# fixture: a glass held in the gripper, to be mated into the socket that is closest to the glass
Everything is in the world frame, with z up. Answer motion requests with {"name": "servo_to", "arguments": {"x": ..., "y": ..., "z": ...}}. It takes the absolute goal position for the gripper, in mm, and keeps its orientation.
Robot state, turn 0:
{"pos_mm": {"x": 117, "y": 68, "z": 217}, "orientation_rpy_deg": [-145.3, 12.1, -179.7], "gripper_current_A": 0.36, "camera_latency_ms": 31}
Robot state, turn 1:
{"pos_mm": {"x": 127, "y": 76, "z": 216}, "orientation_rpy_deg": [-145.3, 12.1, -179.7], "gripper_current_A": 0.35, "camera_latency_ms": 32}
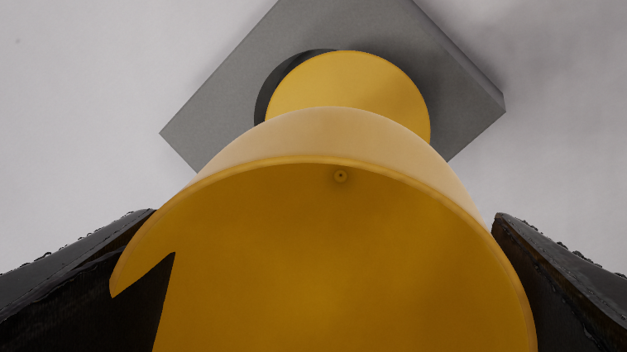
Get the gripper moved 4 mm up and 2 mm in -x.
{"name": "servo_to", "arguments": {"x": 125, "y": 76, "z": 220}}
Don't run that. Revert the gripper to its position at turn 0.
{"name": "servo_to", "arguments": {"x": 117, "y": 68, "z": 217}}
